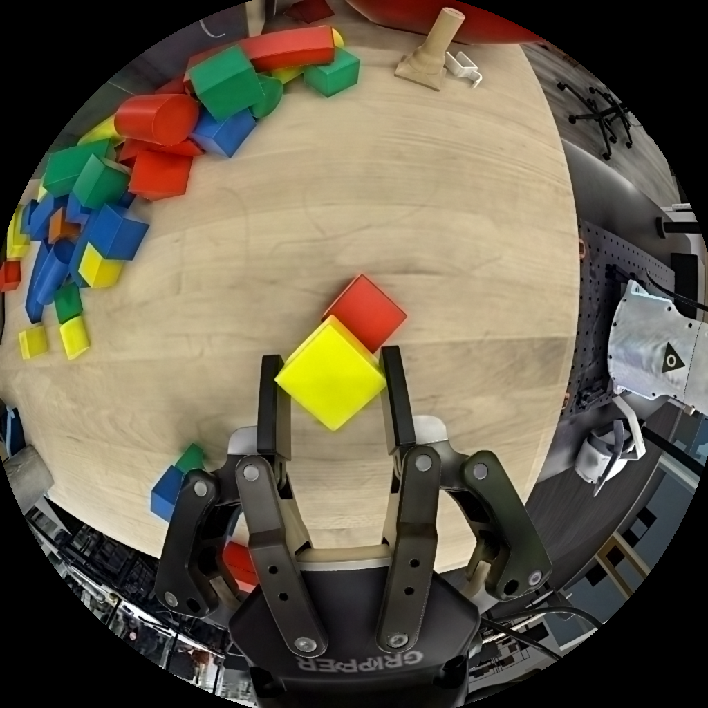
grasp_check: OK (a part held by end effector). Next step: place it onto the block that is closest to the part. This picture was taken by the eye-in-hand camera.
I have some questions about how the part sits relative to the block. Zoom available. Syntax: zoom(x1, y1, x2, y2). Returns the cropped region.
zoom(230, 220, 460, 450)
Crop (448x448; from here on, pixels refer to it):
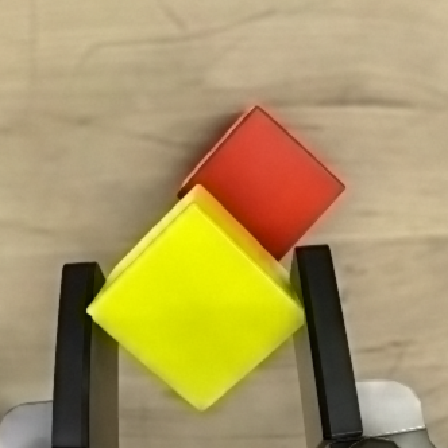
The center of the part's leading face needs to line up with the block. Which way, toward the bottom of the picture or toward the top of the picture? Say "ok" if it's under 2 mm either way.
Up
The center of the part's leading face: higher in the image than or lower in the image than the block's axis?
Lower
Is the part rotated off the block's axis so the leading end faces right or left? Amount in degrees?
1 degree right
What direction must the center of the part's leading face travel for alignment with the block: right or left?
Right
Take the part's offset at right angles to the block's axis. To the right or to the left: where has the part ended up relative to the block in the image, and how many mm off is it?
To the left, 15 mm
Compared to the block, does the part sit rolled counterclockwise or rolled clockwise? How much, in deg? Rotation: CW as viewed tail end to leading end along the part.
4 degrees clockwise
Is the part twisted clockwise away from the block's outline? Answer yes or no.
Yes
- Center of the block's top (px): [262, 191]
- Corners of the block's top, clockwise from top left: [257, 102], [348, 187], [267, 275], [174, 196]
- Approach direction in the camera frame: [-0.06, -0.26, 0.96]
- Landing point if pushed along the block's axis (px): [201, 264]
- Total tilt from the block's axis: 1 degree
